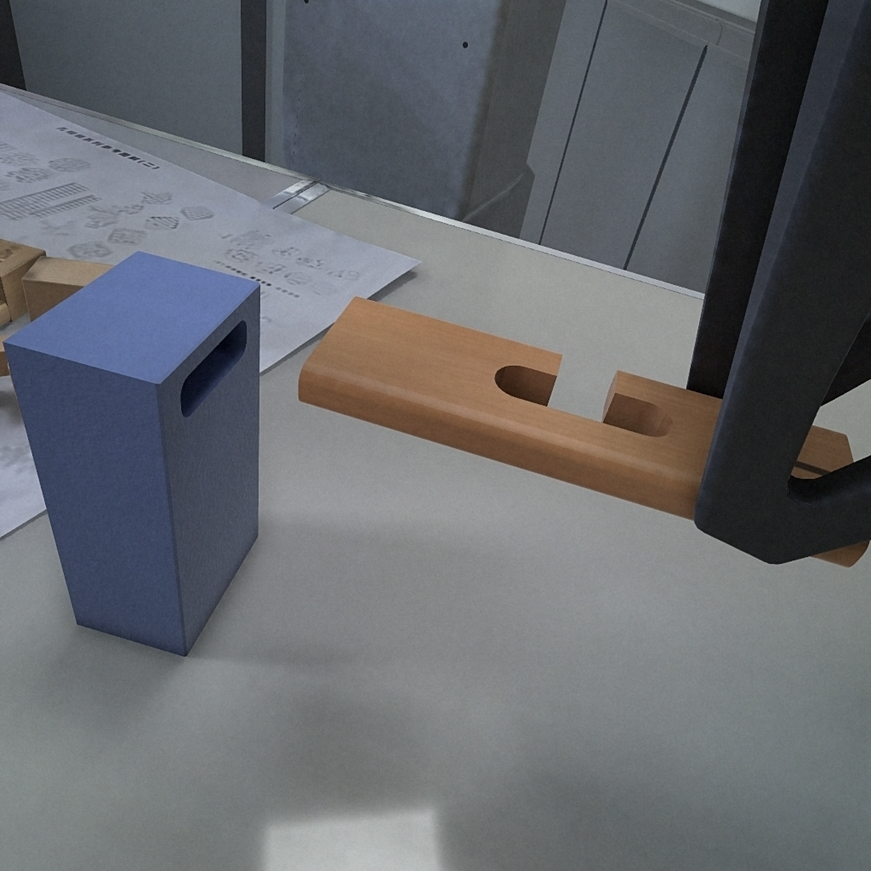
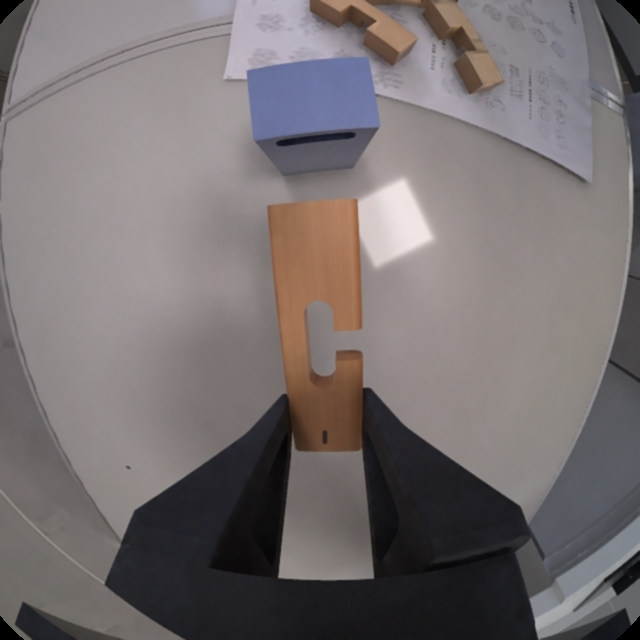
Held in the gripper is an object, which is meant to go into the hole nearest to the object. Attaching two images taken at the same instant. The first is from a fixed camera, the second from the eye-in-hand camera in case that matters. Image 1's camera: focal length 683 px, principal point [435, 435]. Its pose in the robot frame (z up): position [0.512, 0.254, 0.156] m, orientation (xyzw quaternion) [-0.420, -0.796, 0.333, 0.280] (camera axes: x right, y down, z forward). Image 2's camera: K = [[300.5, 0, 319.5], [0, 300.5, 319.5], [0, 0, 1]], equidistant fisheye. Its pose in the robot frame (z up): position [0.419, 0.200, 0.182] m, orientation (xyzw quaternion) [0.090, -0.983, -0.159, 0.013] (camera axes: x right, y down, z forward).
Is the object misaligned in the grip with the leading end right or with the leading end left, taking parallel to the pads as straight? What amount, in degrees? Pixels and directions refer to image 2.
2° left
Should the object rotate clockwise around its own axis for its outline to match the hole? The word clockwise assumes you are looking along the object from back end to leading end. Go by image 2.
yes
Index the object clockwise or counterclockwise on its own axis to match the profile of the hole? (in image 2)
clockwise
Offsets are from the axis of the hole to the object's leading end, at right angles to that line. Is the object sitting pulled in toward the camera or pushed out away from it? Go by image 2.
Pulled in toward the camera, 14.4 mm.
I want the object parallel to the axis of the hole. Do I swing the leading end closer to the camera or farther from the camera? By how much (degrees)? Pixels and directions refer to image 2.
0°
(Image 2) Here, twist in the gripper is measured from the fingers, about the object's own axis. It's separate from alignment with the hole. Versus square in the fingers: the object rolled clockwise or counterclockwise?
counterclockwise
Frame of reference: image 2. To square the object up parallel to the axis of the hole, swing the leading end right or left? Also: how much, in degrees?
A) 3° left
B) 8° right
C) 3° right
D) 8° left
A
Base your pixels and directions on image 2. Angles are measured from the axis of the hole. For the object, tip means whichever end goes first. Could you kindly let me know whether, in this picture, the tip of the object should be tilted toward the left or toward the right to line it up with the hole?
The tip should be tilted toward the left.
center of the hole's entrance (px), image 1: [216, 366]
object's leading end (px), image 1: [330, 346]
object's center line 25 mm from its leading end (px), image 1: [461, 384]
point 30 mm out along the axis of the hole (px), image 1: [358, 404]
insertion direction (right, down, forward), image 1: [-0.96, -0.26, 0.07]
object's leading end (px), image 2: [312, 202]
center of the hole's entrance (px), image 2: [315, 138]
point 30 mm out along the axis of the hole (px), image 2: [326, 218]
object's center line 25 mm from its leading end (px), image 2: [317, 280]
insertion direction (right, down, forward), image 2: [-0.12, -0.94, -0.31]
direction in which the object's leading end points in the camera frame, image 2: [-0.06, -0.95, -0.31]
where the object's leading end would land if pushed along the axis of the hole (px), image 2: [302, 128]
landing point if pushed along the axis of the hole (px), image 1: [204, 312]
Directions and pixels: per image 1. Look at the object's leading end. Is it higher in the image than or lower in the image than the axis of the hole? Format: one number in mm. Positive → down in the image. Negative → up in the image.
-9.4
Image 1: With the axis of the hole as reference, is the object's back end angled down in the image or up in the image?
down
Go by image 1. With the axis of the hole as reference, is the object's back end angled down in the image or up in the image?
down
